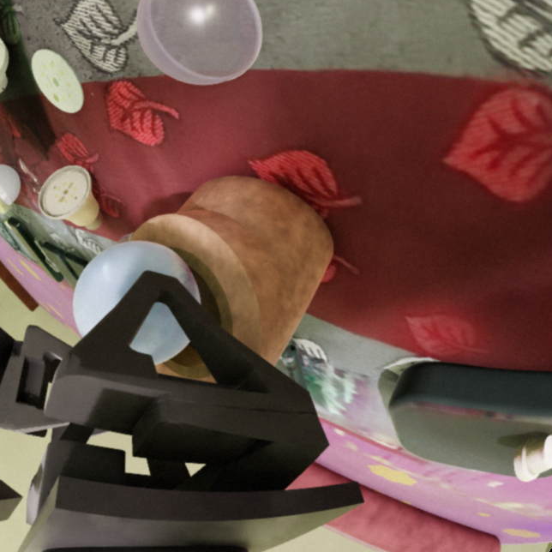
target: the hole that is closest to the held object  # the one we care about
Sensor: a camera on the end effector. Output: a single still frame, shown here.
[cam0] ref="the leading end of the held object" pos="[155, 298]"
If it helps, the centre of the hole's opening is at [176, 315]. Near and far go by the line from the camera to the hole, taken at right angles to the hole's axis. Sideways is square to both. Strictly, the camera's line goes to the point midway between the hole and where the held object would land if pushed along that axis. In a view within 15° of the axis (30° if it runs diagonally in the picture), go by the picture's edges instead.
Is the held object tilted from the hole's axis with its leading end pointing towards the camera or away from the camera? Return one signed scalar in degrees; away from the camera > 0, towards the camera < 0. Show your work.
Leading end at [155, 298]
30 mm back along its center line: [107, 313]
If it were straight, that would be at [104, 314]
The difference has a component of 3.3 px towards the camera
At about 1.09 px/mm, that's 3.3 / 1.09 = 3.0 mm
Its tail end leans asin(3.0 / 30) = 6° that way, so its leading end points away from the camera
So: 6
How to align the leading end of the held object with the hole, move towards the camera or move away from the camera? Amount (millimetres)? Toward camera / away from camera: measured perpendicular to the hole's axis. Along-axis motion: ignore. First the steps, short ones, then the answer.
Leading end at [155, 298], hole at [176, 315]
Gap along the axis ≈ 16.2 mm
Pushed straight in, it lands at [179, 290]
Its miss has a component of 10.5 px towards the camera
Scale that way ≈ 1.22 px/mm
Offset = 10.5 / 1.22 = 8.6 mm
So: Away, 8.6 mm
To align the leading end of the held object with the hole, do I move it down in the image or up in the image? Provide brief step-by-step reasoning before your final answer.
Leading end at [155, 298], hole at [176, 315]
Gap along the axis ≈ 16.2 mm
Pushed straight in, it lands at [179, 290]
Its miss has a component of 22.4 px up in the image
Scale that way ≈ 1.87 px/mm
Offset = 22.4 / 1.87 = 12.0 mm
So: Down
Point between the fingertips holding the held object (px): [141, 322]
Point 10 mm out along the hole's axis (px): [163, 320]
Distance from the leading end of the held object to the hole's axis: 14.7 mm
